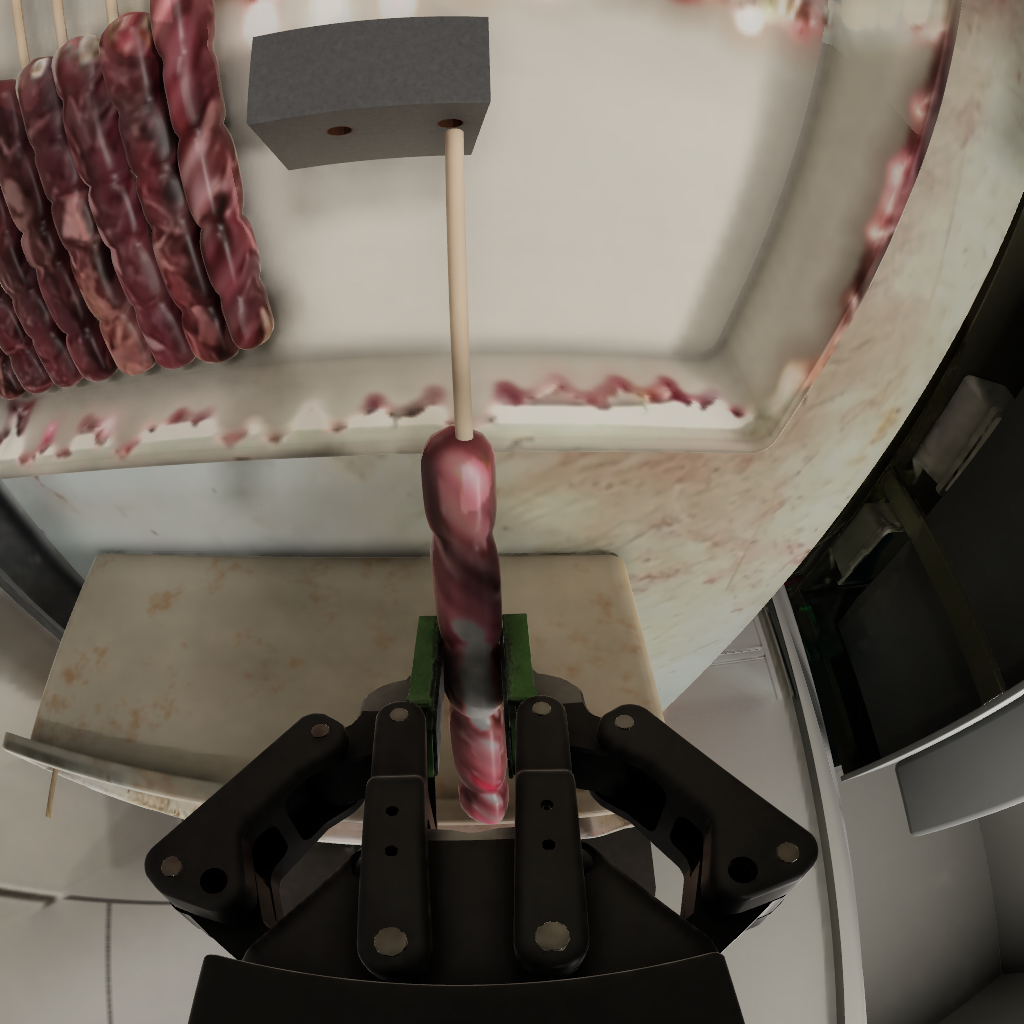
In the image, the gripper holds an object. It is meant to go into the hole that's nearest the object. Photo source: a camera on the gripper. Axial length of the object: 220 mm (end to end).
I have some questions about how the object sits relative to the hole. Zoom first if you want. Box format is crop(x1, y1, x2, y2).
crop(390, 70, 550, 230)
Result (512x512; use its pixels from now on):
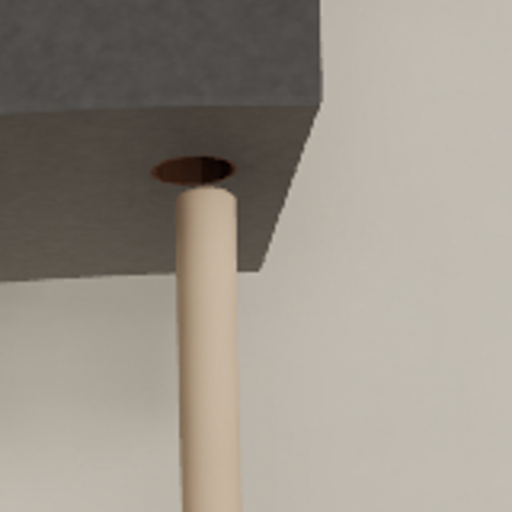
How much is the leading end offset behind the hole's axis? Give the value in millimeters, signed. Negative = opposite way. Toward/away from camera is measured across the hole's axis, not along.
-2
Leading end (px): x=205, y=194
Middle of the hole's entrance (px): x=194, y=170
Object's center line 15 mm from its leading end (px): x=208, y=387
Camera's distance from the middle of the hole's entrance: 12.8 cm
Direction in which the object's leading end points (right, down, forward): [-0.02, -0.92, -0.38]
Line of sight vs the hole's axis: 68°
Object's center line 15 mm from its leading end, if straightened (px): x=209, y=386
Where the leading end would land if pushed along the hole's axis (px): x=204, y=160
